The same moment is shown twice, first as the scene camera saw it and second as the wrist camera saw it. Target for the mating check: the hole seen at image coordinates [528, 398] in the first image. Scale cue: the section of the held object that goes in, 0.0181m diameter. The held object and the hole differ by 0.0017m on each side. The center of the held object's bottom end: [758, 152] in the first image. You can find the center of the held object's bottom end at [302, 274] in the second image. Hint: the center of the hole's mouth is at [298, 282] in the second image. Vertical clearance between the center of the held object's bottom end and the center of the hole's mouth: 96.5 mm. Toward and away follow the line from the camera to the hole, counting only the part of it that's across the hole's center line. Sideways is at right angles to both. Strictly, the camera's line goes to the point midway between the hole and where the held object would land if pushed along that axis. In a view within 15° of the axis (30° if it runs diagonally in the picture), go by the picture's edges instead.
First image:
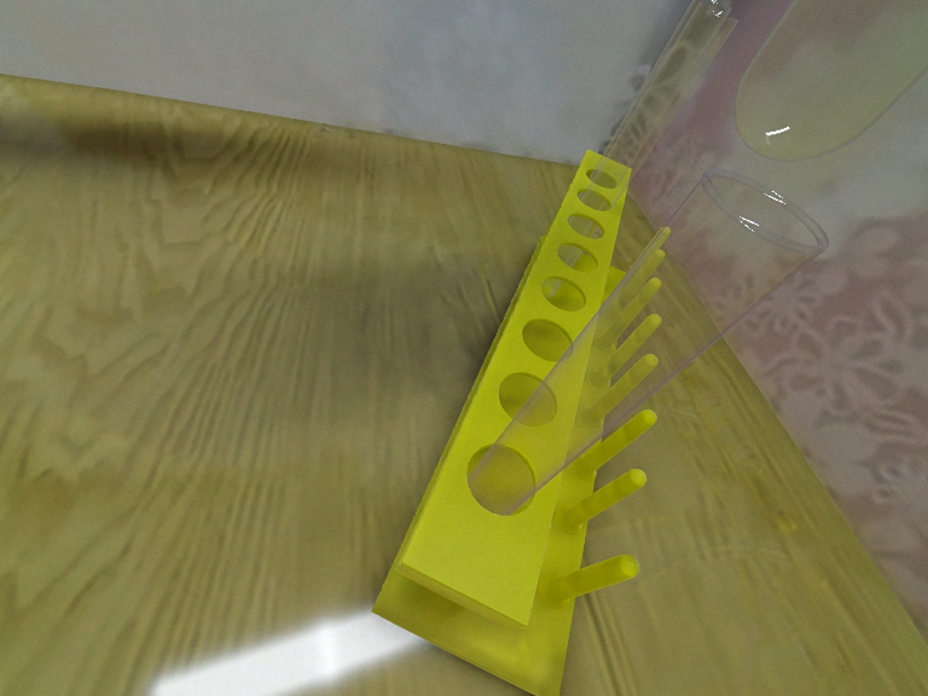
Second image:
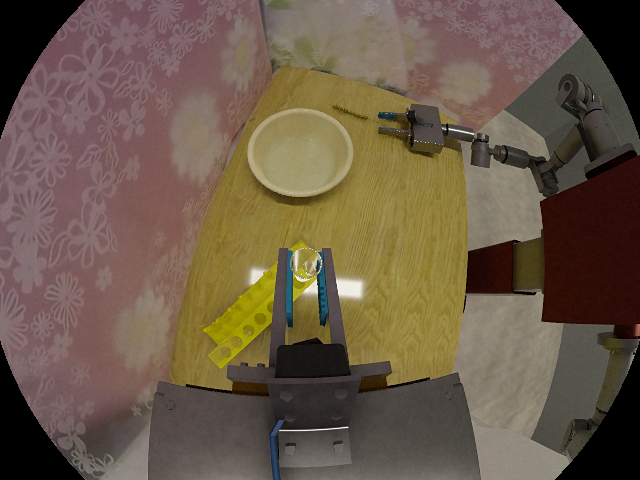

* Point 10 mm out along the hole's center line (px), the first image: [538, 383]
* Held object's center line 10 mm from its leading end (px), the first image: [816, 83]
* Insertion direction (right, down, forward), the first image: [-0.24, 0.60, 0.77]
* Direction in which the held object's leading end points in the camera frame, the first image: [-0.25, 0.60, 0.76]
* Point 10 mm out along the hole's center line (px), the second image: [298, 282]
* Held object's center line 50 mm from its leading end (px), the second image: [302, 273]
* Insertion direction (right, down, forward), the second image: [-0.09, 0.18, 0.98]
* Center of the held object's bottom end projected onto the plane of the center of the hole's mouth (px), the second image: [301, 276]
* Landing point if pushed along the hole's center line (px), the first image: [531, 427]
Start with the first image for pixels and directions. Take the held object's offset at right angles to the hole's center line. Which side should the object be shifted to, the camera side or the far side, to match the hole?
The far side, 9.0 mm.
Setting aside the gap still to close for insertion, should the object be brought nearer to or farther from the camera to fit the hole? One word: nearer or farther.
farther
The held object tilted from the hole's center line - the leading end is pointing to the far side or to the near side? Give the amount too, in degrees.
0°
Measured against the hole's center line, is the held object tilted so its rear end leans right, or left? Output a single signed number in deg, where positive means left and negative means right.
0
